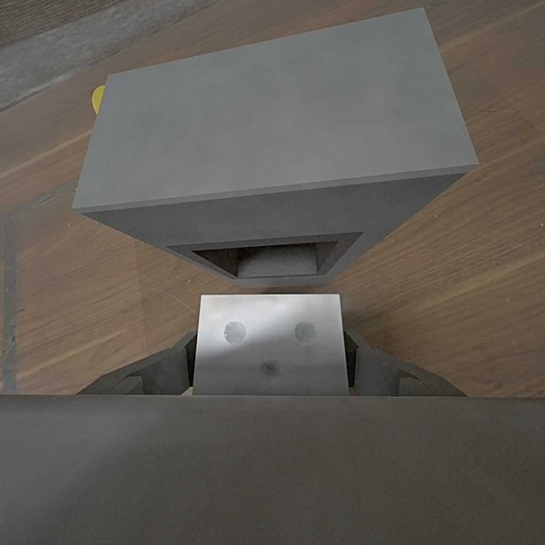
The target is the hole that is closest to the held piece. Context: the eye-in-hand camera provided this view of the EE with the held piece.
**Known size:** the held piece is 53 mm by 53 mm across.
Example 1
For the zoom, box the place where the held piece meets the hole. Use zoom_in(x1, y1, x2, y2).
zoom_in(90, 150, 400, 460)
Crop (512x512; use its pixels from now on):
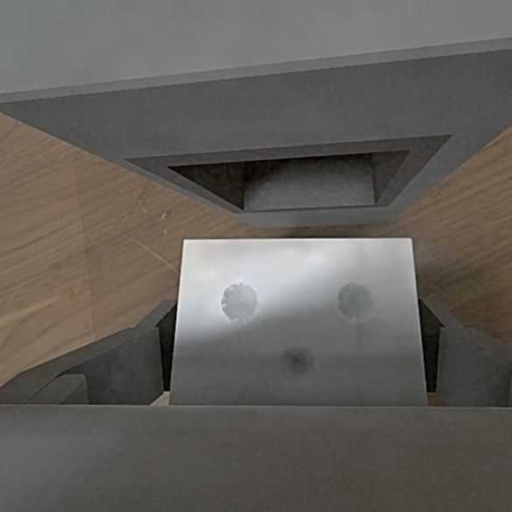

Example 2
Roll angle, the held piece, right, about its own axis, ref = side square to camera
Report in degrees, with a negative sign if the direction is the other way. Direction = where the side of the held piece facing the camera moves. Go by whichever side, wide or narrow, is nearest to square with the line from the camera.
-1

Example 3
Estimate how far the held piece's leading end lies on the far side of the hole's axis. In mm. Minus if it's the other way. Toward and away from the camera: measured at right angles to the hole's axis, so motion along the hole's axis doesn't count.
0

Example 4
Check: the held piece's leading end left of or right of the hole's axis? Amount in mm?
0 mm

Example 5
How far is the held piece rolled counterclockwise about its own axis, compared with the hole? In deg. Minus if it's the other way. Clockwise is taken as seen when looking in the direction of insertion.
-6

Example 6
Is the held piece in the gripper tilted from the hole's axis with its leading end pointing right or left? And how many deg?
1 deg right

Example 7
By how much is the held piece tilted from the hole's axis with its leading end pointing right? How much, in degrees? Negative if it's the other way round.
1
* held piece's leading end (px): [299, 246]
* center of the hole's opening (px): [298, 190]
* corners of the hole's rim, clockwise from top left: [165, 166], [411, 149], [375, 204], [243, 210]
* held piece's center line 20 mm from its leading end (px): [299, 311]
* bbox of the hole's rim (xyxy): [165, 149, 411, 210]
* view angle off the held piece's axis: 86 deg
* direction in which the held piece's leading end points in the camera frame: [0.00, -0.97, 0.23]
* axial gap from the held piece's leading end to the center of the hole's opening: 19 mm
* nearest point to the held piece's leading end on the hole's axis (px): [299, 246]
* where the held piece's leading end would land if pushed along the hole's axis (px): [298, 190]
